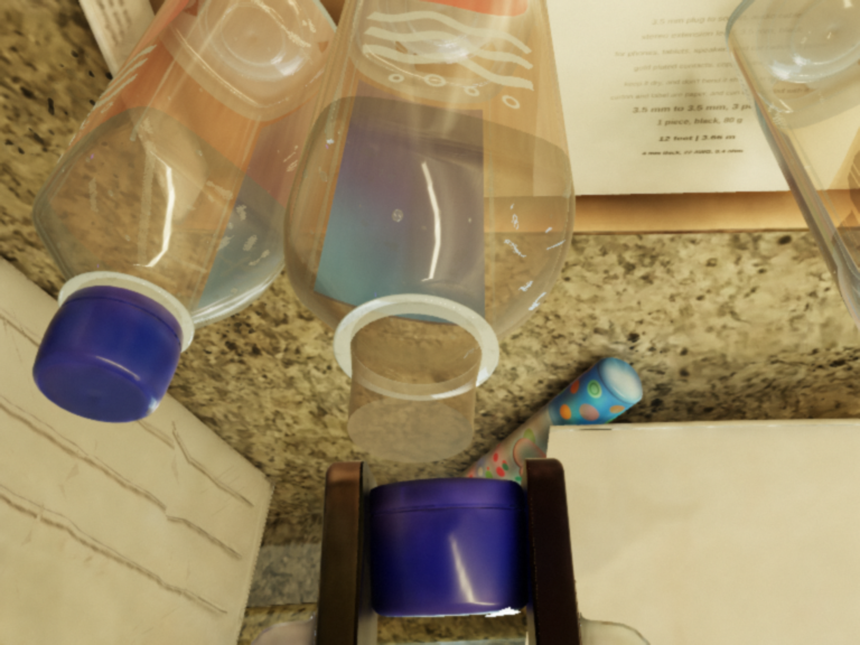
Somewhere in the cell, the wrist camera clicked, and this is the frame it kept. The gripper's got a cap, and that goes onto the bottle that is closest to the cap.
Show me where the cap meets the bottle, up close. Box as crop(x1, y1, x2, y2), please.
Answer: crop(250, 305, 590, 645)
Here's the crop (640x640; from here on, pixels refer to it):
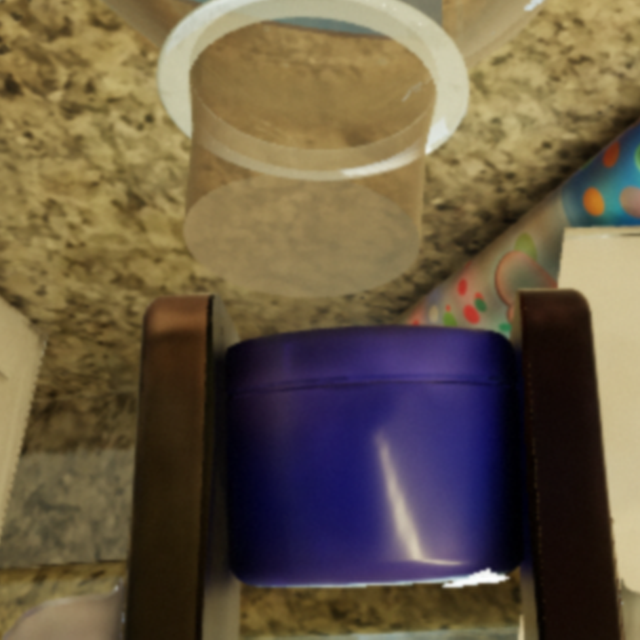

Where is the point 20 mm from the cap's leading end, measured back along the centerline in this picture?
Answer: (376, 559)

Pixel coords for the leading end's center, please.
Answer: (366, 346)

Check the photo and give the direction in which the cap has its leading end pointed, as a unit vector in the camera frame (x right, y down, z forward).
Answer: [-0.04, -0.93, 0.36]

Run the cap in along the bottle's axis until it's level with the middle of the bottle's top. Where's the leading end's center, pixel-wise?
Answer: (368, 301)

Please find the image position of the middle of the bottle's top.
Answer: (300, 241)

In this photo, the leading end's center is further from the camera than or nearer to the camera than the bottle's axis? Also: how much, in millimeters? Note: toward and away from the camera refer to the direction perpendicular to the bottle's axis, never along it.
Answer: further, 11.2 mm

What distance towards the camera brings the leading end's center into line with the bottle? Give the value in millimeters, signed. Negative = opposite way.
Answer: 11.2

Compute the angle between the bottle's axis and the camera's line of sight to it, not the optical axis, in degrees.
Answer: 59 deg

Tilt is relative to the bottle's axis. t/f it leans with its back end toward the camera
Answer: false

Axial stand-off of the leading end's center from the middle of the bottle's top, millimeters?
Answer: 5.1 mm
